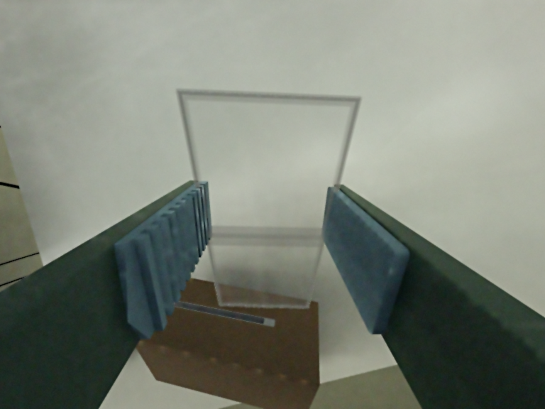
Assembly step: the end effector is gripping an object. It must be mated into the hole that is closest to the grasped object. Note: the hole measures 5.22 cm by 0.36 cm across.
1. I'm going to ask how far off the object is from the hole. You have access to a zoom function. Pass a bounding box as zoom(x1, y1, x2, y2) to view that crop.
zoom(90, 70, 420, 400)
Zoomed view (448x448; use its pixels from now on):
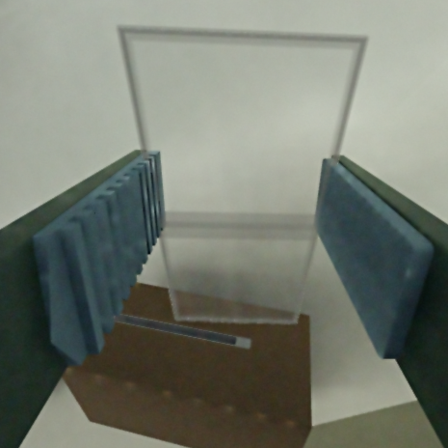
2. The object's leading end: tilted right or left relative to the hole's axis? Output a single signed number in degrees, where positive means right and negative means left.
1
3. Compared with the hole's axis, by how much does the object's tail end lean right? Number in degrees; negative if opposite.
-1
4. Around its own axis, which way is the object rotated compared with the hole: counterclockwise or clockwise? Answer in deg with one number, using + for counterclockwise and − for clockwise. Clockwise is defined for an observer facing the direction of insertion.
10
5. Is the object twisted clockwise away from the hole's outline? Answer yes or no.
No
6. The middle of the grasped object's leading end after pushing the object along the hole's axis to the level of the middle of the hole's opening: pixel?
[236, 323]
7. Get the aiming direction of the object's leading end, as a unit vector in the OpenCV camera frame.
[-0.04, 0.83, 0.56]
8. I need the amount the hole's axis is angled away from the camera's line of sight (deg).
32
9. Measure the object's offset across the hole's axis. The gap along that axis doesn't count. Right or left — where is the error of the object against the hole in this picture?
Right
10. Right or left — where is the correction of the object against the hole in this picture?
Left
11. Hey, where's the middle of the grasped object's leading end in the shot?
[236, 321]
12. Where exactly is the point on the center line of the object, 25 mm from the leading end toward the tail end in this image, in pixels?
[237, 284]
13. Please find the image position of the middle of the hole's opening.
[174, 328]
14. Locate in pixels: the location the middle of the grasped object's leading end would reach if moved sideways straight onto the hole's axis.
[173, 326]
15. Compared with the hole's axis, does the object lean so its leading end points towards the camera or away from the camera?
away
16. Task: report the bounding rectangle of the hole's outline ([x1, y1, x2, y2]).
[116, 315, 235, 343]
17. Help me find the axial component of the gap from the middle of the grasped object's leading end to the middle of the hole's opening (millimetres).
1.9
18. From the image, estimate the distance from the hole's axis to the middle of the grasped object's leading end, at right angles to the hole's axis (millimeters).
25.6
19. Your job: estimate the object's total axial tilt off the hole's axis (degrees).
2
